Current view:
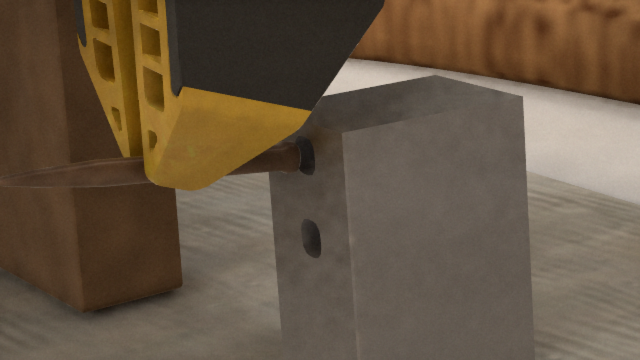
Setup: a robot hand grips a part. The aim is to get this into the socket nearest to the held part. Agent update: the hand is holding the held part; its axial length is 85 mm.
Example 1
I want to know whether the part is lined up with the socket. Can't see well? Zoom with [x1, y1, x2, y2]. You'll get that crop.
[240, 100, 340, 200]
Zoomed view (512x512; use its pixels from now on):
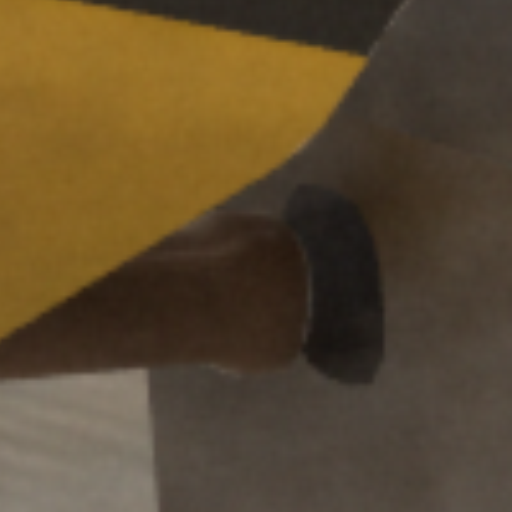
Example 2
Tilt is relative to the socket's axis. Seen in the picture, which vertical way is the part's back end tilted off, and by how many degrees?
Up, 5.9°
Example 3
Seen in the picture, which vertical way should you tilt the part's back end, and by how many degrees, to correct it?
Down, 5.9°
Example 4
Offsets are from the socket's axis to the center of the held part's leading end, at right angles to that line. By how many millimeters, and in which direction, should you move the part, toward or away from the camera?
1.8 mm toward the camera
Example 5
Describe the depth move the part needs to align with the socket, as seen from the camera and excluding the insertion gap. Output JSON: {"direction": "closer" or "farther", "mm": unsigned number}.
{"direction": "closer", "mm": 1.8}
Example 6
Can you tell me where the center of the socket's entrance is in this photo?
(332, 285)
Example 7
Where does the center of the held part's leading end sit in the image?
(281, 289)
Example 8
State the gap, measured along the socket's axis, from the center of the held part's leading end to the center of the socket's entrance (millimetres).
1.9 mm
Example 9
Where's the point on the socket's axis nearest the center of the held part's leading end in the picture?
(299, 292)
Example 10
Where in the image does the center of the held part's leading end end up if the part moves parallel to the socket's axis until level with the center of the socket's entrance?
(315, 282)
